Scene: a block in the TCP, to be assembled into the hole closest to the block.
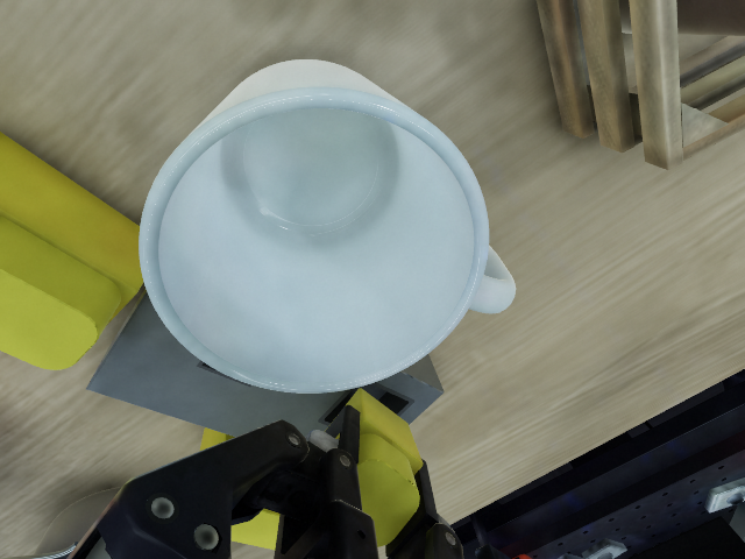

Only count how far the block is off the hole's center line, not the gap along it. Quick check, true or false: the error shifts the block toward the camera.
True
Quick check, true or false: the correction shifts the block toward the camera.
False
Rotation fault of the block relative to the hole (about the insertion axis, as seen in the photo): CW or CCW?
CW
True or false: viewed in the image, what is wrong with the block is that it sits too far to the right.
False
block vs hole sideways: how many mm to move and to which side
2.8 mm, right
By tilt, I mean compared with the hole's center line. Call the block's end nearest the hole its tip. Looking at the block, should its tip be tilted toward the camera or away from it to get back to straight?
toward
